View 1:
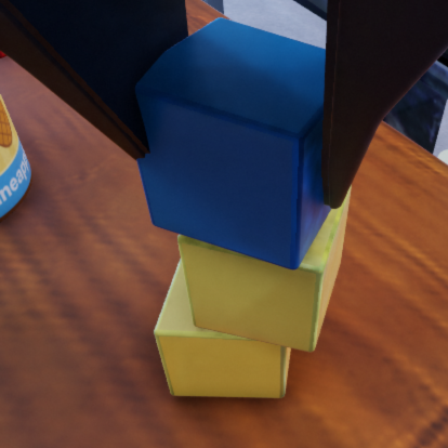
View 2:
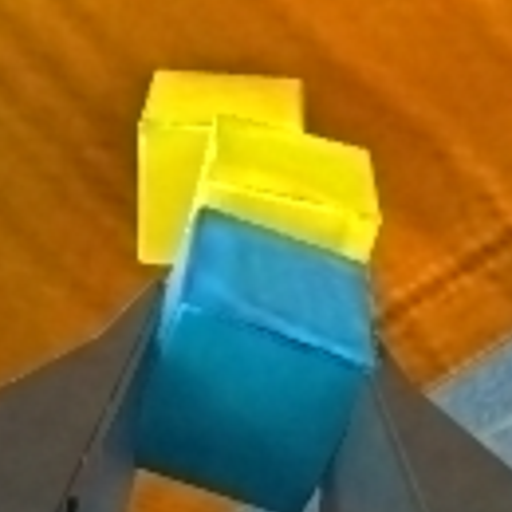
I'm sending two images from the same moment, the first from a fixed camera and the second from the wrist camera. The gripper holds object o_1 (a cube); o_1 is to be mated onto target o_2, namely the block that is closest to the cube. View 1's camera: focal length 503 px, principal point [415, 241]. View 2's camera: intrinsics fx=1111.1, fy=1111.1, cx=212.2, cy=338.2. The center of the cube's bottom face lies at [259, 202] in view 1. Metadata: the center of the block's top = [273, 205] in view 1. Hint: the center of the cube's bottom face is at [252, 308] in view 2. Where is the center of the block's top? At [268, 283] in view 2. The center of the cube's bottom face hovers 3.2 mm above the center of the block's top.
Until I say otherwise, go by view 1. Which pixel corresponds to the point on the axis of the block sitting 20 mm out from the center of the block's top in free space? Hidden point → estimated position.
[273, 124]

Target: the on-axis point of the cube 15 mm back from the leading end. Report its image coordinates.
[257, 140]

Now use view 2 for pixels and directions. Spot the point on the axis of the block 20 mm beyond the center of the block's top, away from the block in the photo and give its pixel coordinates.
[265, 349]

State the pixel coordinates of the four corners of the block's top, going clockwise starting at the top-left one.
[200, 177], [383, 218], [330, 380], [162, 343]

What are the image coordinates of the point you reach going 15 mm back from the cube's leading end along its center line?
[247, 360]

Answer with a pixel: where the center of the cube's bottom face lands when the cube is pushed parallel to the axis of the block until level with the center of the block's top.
[252, 298]

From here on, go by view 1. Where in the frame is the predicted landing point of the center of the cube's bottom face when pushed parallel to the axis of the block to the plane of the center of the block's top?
[259, 213]

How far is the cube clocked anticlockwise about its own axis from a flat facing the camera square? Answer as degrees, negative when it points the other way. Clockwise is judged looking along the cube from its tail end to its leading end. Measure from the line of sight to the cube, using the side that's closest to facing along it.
-27

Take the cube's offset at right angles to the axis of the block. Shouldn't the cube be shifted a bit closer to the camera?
No

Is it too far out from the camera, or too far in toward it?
Too far in toward the camera, 2.6 mm.

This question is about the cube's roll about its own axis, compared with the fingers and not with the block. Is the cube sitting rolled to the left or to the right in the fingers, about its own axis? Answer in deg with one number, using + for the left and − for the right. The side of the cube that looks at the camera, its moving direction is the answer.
12

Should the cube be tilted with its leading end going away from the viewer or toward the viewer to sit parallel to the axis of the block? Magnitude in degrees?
1° toward

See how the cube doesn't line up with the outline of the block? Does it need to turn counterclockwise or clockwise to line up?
counterclockwise

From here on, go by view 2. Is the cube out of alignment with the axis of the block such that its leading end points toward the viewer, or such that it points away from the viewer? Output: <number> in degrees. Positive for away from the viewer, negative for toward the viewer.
-1
